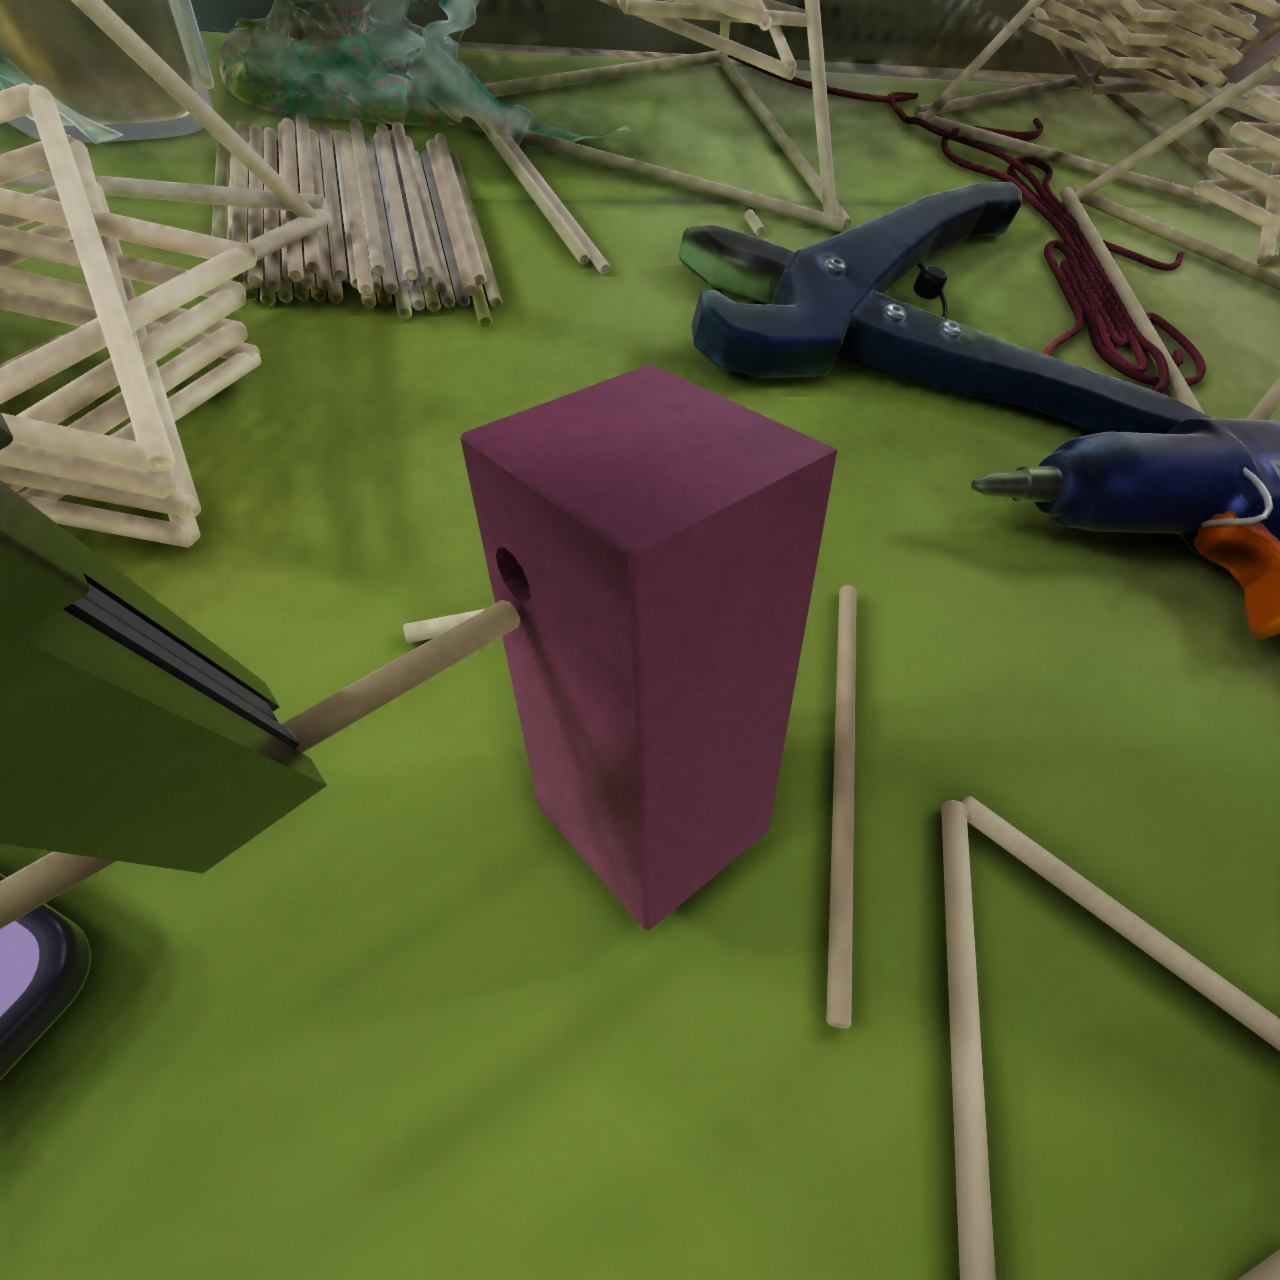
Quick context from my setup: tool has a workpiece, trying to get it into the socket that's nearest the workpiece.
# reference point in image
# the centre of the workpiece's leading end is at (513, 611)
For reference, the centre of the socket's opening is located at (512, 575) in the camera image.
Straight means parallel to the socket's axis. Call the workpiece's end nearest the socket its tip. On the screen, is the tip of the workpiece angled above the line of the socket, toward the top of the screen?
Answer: Yes
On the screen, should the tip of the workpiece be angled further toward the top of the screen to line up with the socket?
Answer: No
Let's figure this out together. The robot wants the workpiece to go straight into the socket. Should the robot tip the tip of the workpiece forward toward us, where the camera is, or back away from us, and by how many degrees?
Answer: Back away from us, 4 degrees.
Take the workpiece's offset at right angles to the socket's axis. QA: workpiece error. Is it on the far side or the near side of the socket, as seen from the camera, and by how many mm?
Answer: Far side, 3 mm
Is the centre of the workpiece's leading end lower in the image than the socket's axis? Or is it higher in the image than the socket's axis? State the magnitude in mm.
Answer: 4 mm lower
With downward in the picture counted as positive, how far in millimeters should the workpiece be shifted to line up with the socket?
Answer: -4 mm
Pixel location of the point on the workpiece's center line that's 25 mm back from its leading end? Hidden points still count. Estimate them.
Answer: (337, 712)
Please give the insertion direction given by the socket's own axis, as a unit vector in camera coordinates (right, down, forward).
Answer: [0.77, -0.45, 0.45]
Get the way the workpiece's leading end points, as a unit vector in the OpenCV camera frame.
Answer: [0.78, -0.50, 0.38]
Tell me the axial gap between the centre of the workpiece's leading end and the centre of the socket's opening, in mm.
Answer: 1
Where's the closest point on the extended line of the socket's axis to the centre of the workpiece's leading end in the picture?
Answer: (504, 579)
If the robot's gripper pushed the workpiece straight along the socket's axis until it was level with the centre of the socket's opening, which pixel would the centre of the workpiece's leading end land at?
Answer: (521, 607)
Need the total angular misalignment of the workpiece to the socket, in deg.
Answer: 5
